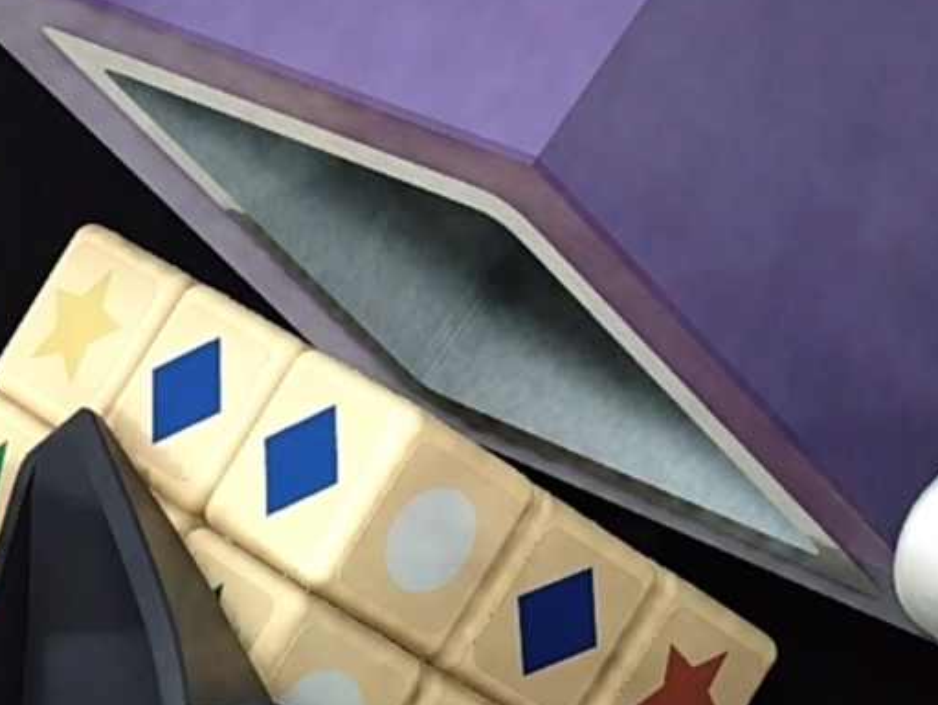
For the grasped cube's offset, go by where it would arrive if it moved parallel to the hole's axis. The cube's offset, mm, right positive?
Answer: 4.3 mm

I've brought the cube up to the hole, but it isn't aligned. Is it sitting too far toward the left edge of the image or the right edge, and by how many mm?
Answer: The right edge, 4.3 mm

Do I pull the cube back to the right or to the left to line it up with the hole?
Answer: left

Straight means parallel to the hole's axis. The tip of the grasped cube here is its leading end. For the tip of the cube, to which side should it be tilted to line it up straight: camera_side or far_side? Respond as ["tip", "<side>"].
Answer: ["tip", "far_side"]

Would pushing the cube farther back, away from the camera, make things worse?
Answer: Yes

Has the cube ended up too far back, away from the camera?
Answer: Yes

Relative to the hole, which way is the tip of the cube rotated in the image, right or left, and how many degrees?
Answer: Left, 3 degrees

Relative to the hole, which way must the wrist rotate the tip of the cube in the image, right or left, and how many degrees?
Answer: Right, 3 degrees

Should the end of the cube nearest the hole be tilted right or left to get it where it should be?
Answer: right
